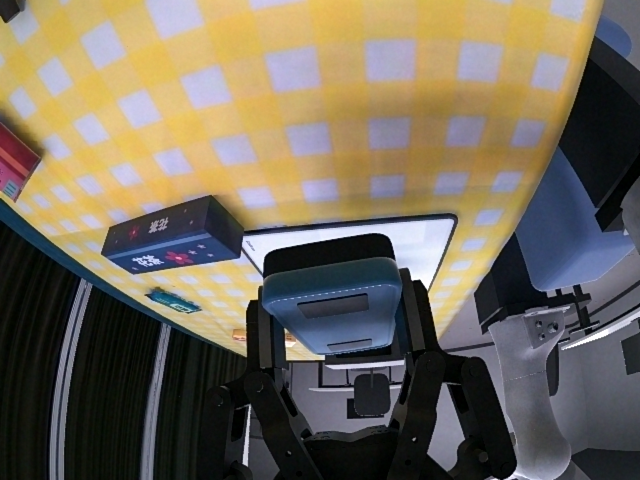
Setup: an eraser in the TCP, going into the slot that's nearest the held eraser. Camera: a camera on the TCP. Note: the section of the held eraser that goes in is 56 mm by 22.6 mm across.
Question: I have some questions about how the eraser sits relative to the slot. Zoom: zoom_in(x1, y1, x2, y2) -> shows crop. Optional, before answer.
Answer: zoom_in(240, 240, 430, 430)
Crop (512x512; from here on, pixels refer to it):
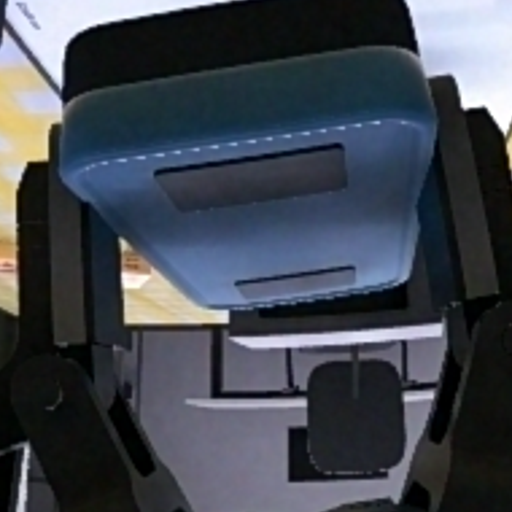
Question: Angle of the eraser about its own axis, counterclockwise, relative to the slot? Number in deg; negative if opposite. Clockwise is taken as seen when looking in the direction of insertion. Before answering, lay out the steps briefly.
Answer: Across its leading end, its midline runs from [216, 272] to [383, 249]
Matched to the slot, that would run from [216, 265] to [383, 256]
So it's rolled about 5° counterclockwise
=> 5
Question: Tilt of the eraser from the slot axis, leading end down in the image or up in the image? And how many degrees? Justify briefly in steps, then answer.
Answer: Leading end at [299, 262]
50 mm back along its center line: [279, 205]
If it were straight, that would be at [259, 213]
The difference has a component of 7.0 px up in the image
At about 4.52 px/mm, that's 7.0 / 4.52 = 1.5 mm
Its back end leans asin(1.5 / 50) = 2° that way, so its leading end points down in the image
=> down, 2°
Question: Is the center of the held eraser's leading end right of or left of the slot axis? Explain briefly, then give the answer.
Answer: Leading end at [299, 262], slot at [331, 285]
Gap along the axis ≈ 87.3 mm
Pushed straight in, it lands at [338, 309]
Its miss has a component of 5.9 px right
Scale that way ≈ 2.66 px/mm
Offset = 5.9 / 2.66 = 2.2 mm
=> right
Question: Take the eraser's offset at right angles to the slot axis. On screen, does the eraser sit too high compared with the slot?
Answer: No
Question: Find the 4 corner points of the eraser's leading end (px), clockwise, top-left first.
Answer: [213, 234], [376, 210], [389, 289], [220, 312]
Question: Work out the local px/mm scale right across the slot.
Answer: 2.6
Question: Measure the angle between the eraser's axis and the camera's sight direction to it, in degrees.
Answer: 15°
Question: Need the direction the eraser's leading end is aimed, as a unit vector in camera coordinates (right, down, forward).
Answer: [0.18, 0.54, 0.82]
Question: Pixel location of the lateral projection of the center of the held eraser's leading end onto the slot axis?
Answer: [290, 229]
